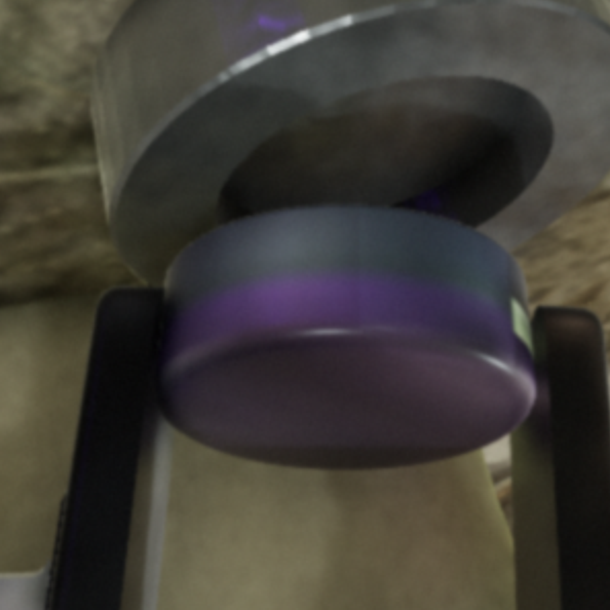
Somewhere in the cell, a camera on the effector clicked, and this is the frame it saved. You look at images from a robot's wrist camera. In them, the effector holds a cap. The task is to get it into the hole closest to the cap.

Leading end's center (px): [346, 292]
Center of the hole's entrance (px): [388, 185]
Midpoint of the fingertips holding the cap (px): [346, 322]
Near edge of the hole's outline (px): [364, 89]
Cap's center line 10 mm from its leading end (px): [345, 379]
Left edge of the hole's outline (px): [220, 237]
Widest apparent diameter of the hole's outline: 352 px
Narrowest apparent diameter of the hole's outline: 172 px
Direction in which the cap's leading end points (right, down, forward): [0.00, -0.80, 0.60]
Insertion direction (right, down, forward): [-0.27, -0.78, 0.57]
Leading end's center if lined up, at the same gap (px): [418, 274]
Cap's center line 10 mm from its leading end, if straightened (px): [370, 376]
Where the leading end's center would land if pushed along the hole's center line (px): [320, 200]
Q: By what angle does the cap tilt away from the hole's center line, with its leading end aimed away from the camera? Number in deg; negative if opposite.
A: 3
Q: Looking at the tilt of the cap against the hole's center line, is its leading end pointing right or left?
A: Right
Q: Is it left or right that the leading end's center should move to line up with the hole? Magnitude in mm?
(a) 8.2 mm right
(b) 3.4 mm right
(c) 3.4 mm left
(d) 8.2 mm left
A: a
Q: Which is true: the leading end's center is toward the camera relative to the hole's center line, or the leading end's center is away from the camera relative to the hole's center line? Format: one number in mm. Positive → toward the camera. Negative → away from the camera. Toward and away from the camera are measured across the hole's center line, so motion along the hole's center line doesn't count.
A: 1.4
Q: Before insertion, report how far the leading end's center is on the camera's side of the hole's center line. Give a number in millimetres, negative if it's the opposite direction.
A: 1.4
